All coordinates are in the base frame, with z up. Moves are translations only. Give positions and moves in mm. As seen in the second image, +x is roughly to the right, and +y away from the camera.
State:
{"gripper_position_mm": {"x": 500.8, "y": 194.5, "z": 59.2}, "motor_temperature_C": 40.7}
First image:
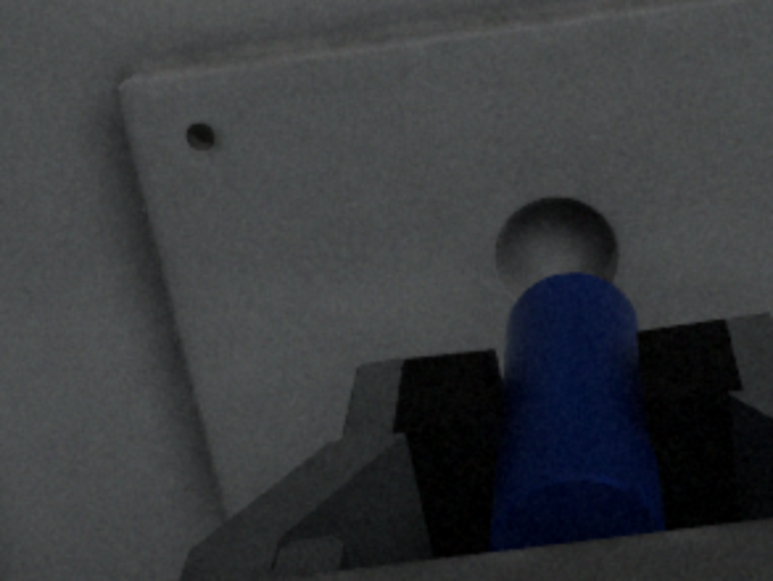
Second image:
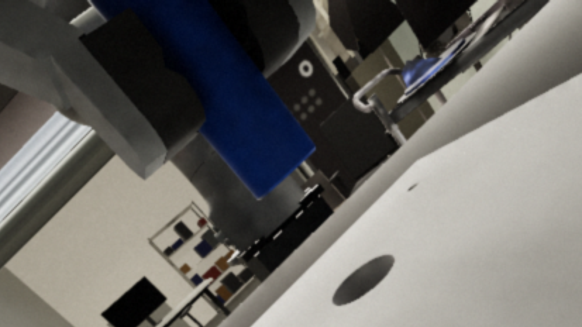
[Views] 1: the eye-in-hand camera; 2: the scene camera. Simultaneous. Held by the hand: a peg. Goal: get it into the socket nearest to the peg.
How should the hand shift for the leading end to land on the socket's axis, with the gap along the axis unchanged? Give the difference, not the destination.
{"x": -1.7, "y": -0.2, "z": 0.0}
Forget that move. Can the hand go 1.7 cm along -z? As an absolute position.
{"x": 500.8, "y": 194.5, "z": 42.2}
